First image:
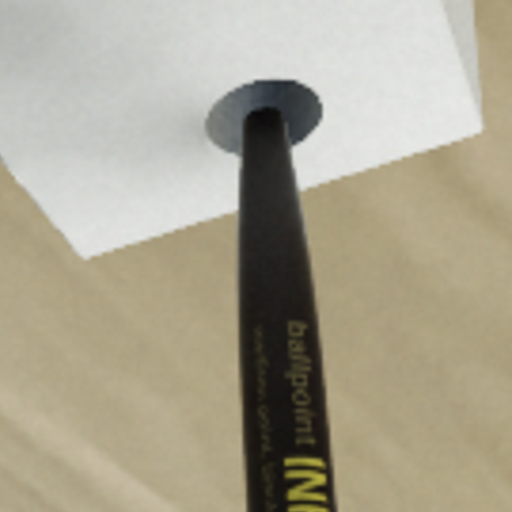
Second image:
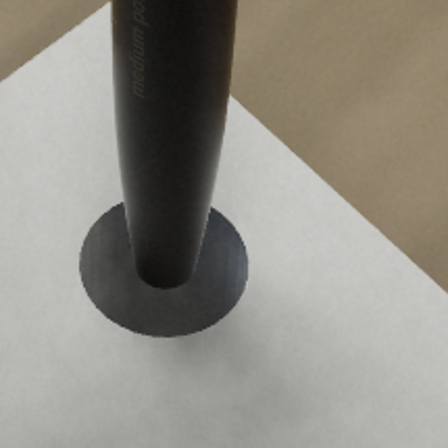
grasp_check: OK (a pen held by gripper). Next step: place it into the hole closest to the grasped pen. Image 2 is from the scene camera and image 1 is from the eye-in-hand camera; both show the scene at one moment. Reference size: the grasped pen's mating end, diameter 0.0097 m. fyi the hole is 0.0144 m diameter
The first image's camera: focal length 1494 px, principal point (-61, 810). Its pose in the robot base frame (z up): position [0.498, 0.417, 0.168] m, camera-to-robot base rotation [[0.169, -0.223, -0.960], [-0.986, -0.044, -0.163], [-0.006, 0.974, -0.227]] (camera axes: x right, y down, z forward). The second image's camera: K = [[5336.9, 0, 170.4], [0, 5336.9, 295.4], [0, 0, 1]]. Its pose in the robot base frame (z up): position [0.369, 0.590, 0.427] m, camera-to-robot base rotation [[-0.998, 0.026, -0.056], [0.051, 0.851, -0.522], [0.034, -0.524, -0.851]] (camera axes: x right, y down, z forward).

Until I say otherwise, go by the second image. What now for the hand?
It's lined up and straight, so push it straight in.
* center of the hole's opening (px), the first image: (263, 119)
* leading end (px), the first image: (263, 121)
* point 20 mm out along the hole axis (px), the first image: (270, 261)
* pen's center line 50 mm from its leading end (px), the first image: (290, 490)
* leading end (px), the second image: (165, 263)
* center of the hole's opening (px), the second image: (164, 264)
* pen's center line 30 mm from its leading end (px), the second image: (172, 60)
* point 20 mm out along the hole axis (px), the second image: (172, 135)
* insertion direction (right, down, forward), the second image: [-0.03, 0.52, 0.85]
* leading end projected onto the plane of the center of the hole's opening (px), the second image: (165, 265)
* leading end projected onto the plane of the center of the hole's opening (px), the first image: (263, 119)
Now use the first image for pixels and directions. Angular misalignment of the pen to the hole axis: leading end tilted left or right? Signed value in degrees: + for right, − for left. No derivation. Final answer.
-1
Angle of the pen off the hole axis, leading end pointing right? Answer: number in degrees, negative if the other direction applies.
-1
